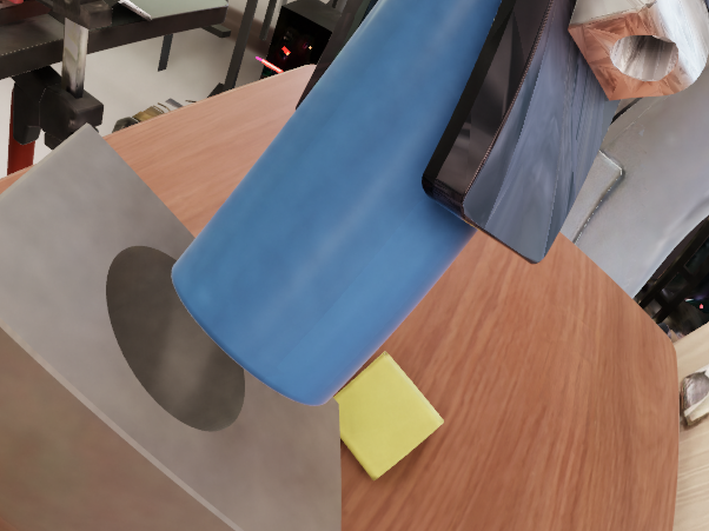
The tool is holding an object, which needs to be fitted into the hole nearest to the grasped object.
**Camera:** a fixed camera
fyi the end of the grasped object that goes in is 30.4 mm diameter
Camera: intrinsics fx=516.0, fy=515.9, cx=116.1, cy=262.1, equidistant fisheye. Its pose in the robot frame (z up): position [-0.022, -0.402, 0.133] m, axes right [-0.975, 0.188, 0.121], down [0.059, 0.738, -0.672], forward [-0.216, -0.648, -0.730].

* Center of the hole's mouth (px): (183, 334)
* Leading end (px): (249, 334)
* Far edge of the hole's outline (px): (224, 314)
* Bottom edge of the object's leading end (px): (324, 403)
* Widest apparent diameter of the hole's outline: 206 px
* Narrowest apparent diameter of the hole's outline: 106 px
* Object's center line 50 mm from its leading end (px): (459, 64)
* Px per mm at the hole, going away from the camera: 3.2
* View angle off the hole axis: 59°
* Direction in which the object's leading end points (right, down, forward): [-0.57, 0.76, 0.32]
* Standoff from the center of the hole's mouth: 10.7 mm
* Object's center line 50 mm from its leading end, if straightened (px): (552, 142)
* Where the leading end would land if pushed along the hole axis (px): (194, 363)
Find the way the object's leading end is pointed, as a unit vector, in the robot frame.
[0.53, 0.25, -0.81]
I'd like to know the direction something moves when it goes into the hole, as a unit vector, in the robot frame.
[0.57, -0.11, -0.81]
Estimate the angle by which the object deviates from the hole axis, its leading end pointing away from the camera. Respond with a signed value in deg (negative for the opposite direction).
-9
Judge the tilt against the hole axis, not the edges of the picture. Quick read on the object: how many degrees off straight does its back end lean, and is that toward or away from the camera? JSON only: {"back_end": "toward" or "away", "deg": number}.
{"back_end": "away", "deg": 9}
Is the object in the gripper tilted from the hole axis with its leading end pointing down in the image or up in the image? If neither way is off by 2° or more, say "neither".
Down
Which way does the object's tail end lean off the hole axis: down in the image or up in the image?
Up
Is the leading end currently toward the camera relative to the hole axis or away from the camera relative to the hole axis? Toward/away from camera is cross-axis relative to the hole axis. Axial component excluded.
Toward
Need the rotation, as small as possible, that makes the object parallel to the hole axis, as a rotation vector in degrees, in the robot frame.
[-17, -2, -12]
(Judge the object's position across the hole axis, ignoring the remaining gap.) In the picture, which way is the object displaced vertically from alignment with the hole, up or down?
Down
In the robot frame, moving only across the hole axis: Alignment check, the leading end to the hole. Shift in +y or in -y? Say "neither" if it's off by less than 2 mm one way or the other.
-y
